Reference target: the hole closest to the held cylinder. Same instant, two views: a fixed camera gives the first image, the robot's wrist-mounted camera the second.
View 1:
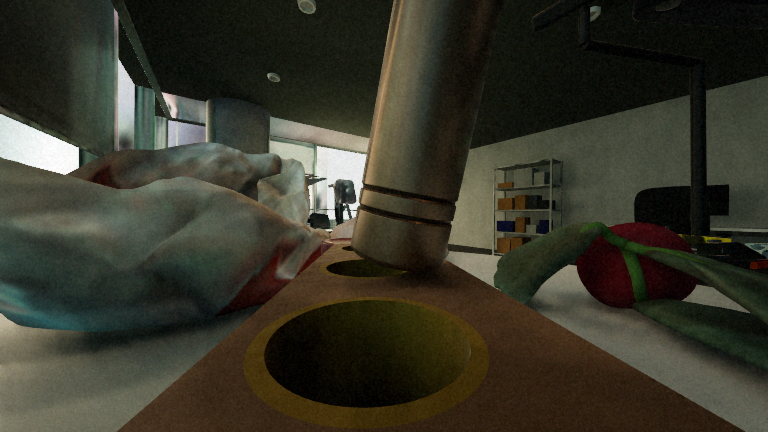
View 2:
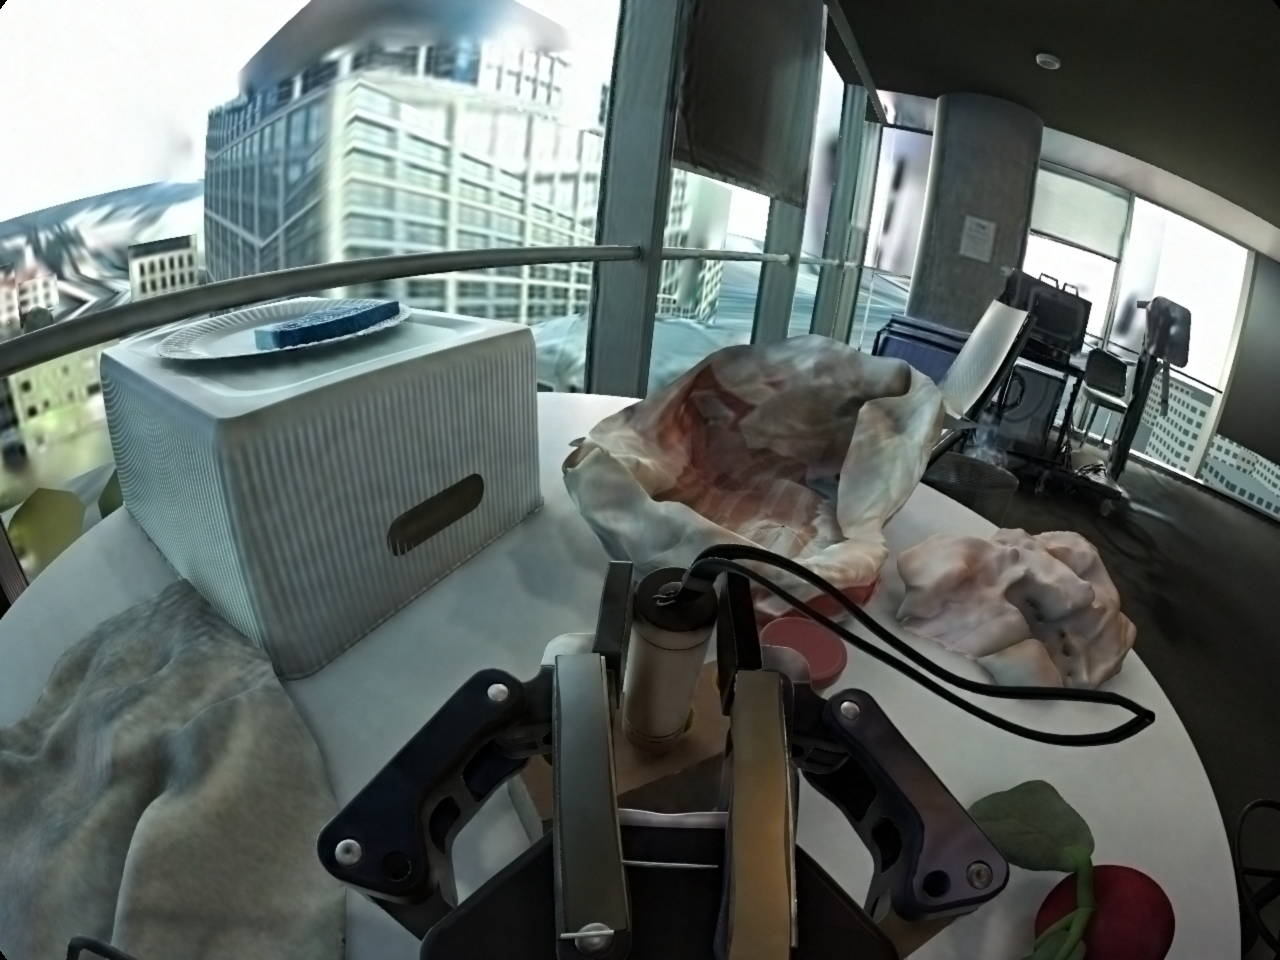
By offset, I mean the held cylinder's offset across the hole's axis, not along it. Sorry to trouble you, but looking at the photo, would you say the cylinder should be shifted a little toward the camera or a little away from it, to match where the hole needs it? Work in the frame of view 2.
away

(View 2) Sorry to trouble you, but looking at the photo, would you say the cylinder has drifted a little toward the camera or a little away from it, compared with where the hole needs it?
toward

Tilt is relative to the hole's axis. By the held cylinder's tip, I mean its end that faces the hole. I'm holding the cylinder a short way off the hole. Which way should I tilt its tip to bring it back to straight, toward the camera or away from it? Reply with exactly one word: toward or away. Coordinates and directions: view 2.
toward

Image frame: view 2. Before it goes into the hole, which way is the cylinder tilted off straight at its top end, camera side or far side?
Camera side

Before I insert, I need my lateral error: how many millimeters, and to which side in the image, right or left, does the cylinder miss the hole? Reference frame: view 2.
4 mm, left
